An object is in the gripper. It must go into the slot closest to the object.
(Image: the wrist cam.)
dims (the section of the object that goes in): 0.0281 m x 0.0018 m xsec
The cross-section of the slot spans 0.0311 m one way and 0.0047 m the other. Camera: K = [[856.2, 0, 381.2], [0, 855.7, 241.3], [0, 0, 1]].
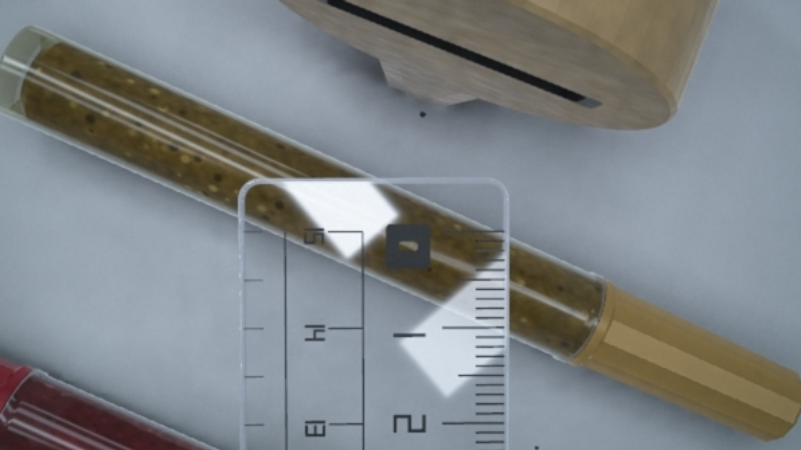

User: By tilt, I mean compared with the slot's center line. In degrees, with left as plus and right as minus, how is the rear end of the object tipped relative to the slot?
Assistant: -21°
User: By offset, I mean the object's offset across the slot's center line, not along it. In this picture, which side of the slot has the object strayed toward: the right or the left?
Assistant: It has strayed toward the left.
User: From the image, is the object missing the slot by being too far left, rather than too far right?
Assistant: Yes
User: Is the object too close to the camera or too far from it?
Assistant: Too close
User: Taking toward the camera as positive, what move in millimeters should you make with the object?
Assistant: -8 mm
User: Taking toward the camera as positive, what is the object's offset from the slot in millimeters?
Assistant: 8 mm
